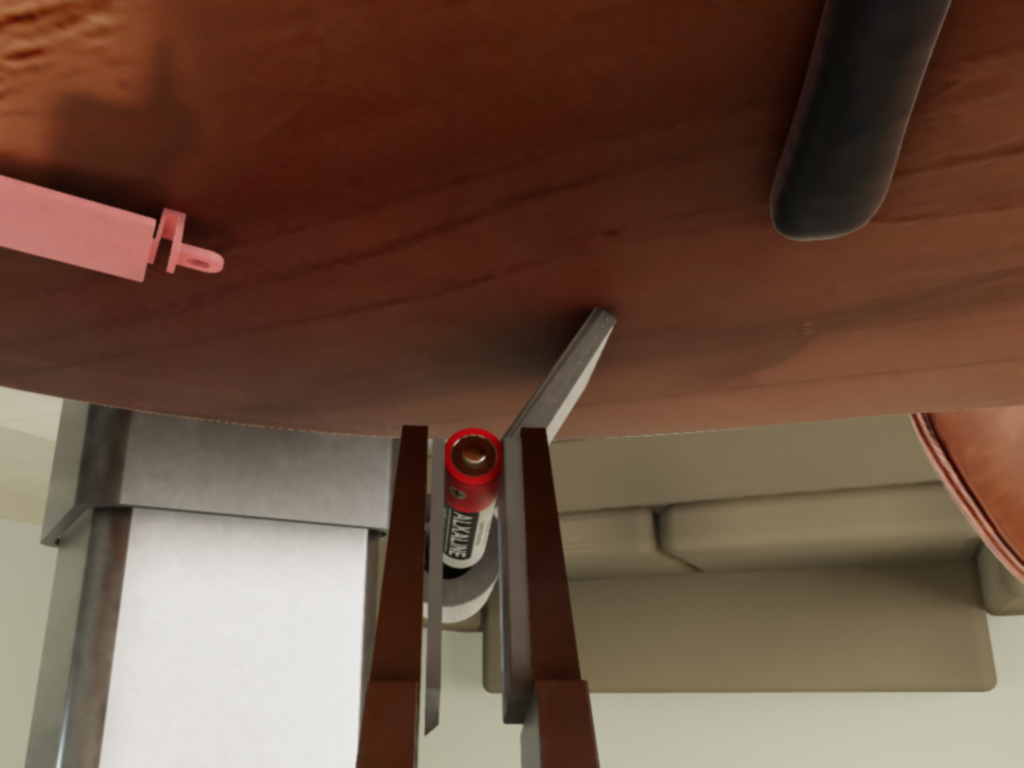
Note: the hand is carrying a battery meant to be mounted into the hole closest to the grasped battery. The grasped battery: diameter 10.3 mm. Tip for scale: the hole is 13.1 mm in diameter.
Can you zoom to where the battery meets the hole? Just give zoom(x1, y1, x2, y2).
zoom(360, 460, 530, 630)
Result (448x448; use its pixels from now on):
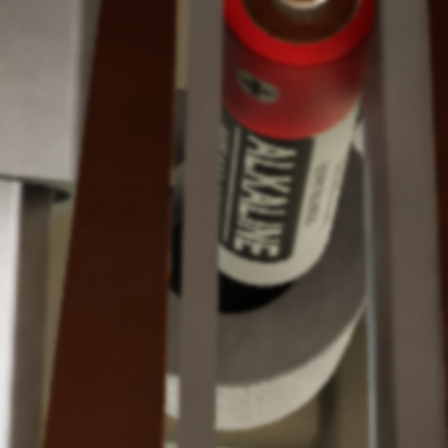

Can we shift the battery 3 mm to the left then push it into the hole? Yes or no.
No. Swing the battery's tail end 2° to the left and 11° toward the bottom of the picture, pivoting on its leading end. Then make that move, and push it straight in.
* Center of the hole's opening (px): (230, 229)
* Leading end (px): (263, 223)
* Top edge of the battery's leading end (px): (264, 160)
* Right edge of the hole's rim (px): (313, 230)
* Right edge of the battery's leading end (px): (329, 225)
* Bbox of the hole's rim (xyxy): [147, 147, 313, 313]
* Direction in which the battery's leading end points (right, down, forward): [-0.10, 0.49, 0.87]
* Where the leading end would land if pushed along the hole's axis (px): (262, 231)
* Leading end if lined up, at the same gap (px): (230, 221)
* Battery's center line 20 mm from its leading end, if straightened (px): (267, 180)
